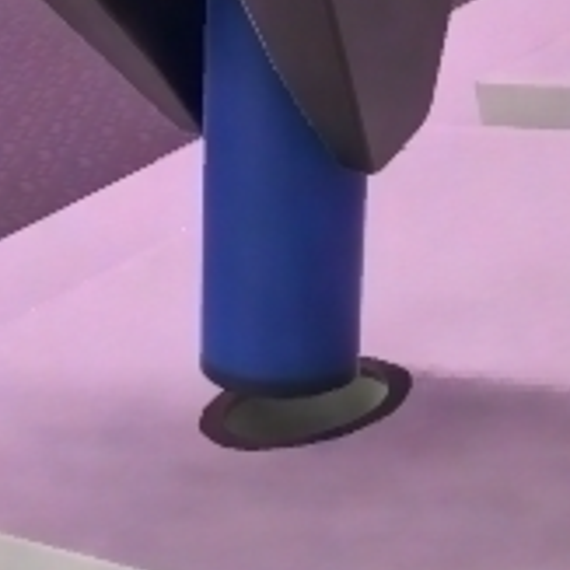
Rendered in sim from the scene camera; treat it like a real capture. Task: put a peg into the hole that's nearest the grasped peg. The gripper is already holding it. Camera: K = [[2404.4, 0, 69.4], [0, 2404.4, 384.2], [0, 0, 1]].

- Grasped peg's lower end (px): (278, 371)
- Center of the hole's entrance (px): (304, 401)
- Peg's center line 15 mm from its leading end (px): (282, 231)
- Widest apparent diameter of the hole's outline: 170 px
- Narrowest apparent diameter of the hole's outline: 65 px
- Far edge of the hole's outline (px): (297, 371)
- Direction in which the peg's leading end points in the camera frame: [0.01, 0.93, 0.37]
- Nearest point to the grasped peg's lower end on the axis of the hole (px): (299, 377)
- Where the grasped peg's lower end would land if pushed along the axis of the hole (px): (284, 396)
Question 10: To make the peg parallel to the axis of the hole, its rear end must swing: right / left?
Left
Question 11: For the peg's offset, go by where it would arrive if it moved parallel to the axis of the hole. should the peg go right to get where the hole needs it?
yes
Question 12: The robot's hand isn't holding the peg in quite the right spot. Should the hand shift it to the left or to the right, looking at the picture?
It should shift it to the right.
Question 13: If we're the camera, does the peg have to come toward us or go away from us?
toward us
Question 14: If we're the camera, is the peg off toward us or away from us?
away from us
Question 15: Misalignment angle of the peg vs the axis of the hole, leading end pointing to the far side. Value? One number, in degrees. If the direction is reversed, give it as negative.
1
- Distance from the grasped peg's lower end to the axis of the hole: 3.2 mm
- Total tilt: 13 degrees
